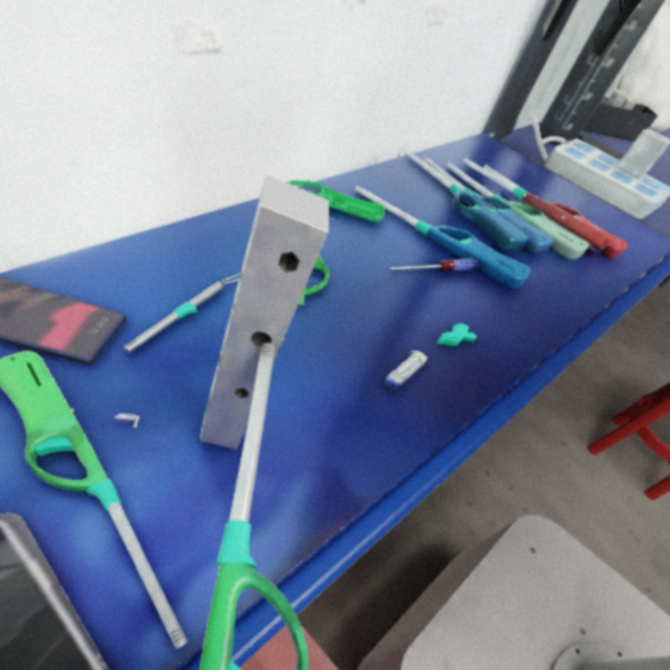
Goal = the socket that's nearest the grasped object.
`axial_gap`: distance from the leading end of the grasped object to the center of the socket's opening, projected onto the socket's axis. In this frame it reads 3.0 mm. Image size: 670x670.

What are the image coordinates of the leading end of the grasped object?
x=268, y=346
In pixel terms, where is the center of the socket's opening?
x=261, y=339
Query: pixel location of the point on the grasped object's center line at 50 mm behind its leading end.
x=259, y=418
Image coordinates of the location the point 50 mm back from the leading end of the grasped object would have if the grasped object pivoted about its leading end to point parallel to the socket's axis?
x=260, y=413
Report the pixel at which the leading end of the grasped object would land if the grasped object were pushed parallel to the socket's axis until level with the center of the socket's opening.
x=269, y=342
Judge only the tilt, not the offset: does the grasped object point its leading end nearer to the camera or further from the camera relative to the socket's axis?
Nearer
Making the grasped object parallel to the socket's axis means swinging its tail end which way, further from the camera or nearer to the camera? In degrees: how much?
Nearer, 5°
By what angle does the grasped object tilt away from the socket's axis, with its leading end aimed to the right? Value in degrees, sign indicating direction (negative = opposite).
0
